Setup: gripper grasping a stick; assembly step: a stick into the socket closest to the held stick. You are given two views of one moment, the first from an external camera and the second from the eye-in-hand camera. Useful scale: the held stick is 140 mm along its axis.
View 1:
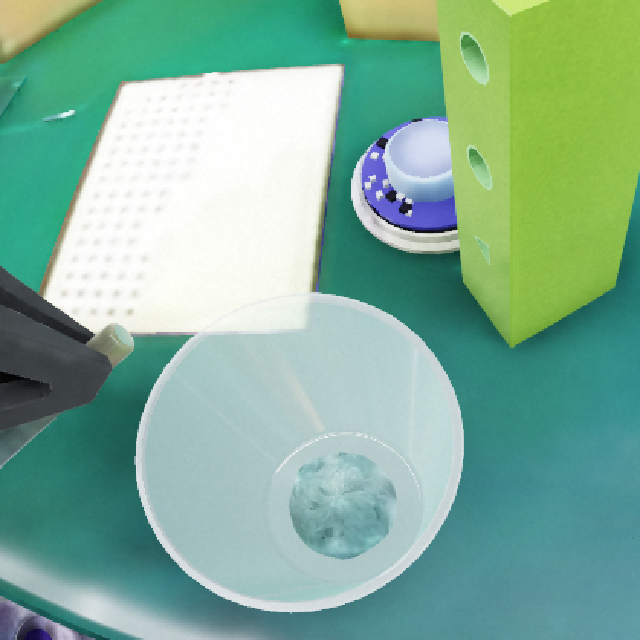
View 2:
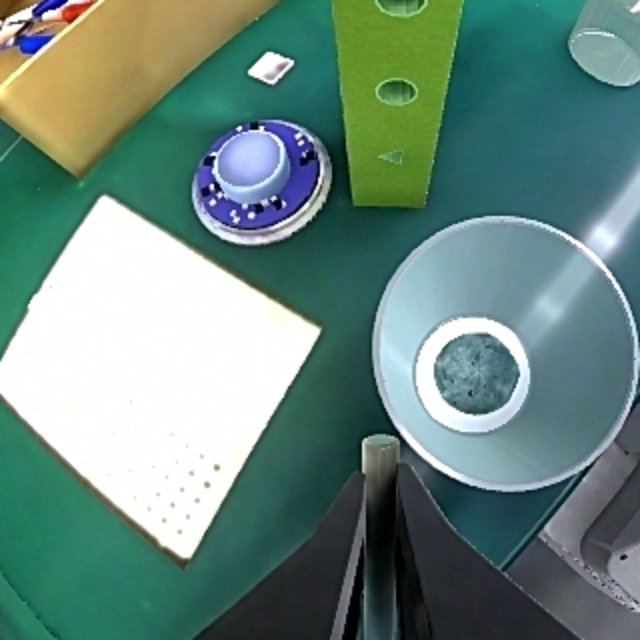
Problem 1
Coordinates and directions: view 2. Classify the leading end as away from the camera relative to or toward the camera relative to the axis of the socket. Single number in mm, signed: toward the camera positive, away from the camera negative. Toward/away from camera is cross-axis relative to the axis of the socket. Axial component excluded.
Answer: 0.1
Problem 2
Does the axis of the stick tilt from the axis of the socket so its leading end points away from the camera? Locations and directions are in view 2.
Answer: no
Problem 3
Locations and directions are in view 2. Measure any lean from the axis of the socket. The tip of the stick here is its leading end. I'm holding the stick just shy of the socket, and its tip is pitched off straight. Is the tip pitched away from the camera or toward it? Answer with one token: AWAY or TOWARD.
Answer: TOWARD
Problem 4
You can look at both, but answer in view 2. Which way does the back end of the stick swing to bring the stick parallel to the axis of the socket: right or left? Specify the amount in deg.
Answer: 1 degree left
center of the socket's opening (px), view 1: [479, 167]
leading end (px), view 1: [123, 335]
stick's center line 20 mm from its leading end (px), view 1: [70, 381]
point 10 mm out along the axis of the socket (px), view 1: [444, 184]
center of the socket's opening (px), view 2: [396, 92]
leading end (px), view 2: [381, 439]
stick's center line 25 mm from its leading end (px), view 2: [380, 534]
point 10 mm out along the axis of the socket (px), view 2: [396, 119]
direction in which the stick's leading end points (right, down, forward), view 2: [0.01, -0.99, -0.14]
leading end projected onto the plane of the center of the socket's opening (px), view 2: [388, 91]
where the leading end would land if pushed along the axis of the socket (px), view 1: [474, 161]
